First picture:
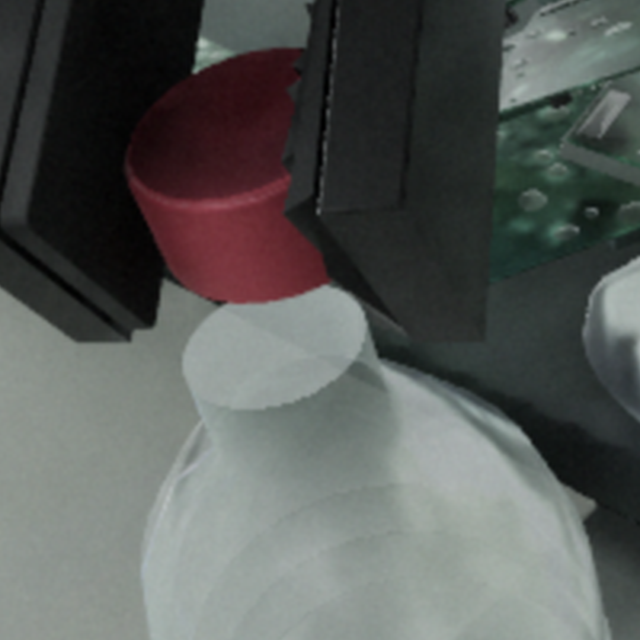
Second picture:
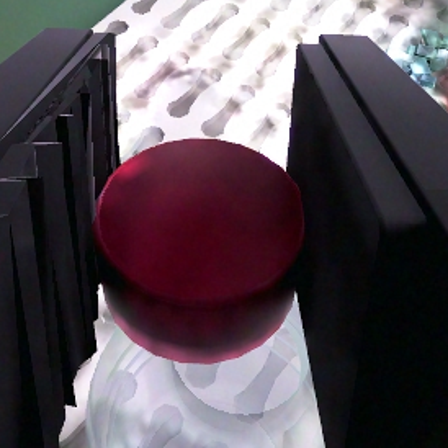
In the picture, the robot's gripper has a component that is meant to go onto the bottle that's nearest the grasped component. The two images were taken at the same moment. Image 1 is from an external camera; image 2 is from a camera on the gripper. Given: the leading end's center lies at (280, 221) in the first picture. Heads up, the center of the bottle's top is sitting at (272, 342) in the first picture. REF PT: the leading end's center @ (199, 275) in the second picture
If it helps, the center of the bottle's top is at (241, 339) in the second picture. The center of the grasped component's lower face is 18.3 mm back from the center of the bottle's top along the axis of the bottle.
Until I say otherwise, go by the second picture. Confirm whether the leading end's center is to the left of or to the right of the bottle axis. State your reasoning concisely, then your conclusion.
Leading end at (199, 275), bottle at (241, 339)
Gap along the axis ≈ 18.3 mm
Pushed straight on, it lands at (197, 326)
Its miss has a component of 44.6 px to the left
Scale that way ≈ 6.43 px/mm
Offset = 44.6 / 6.43 = 6.9 mm
=> Left

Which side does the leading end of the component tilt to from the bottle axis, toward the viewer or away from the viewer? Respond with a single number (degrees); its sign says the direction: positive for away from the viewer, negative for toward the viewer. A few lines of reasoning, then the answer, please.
Leading end at (199, 275)
10 mm back along its center line: (200, 229)
If it were straight, that would be at (200, 238)
The difference has a component of 9.0 px away from the viewer
At about 7.4 px/mm, that's 9.0 / 7.4 = 1.2 mm
Its tail end leans asin(1.2 / 10) = 7° that way, so its leading end points toward the viewer
=> -7

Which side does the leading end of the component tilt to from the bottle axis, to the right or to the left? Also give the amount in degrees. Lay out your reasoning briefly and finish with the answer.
Leading end at (199, 275)
10 mm back along its center line: (200, 229)
If it were straight, that would be at (200, 238)
The difference has a component of 1.7 px to the left
At about 8.37 px/mm, that's 1.7 / 8.37 = 0.2 mm
Its tail end leans asin(0.2 / 10) = 1° that way, so its leading end points to the right
=> Right, 1°

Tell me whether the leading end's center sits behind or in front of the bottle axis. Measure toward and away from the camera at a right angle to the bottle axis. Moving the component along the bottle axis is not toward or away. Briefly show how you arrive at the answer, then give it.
The second picture: leading end at (199, 275), bottle at (241, 339)
The first picture: leading end at (280, 221), bottle at (272, 342)
Let g be the gap along the axis, d the offset away from the second picture's camera, and s the offset to the right in the second picture
s ≈ -6.9 mm
In the second picture it looks 6.7 mm out along the axis: 0.34 g + 0.93 d + 0.1 s = 6.7
In the first picture it looks 11.5 mm out along the axis: 0.79 g - 0.51 d + 0.34 s = 11.5
Solving: g = 18.3 mm, d = 1.2 mm
=> Behind
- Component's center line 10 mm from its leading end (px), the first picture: (251, 150)
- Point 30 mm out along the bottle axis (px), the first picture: (193, 125)
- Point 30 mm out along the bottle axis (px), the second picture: (259, 247)
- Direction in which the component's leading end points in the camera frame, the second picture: [-0.02, 0.69, 0.72]
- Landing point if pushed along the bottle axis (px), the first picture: (324, 352)
